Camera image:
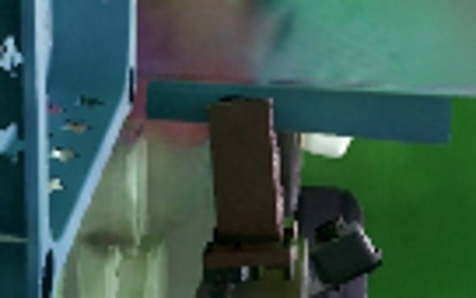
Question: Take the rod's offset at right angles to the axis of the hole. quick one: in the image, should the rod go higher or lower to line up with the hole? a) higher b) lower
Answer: a
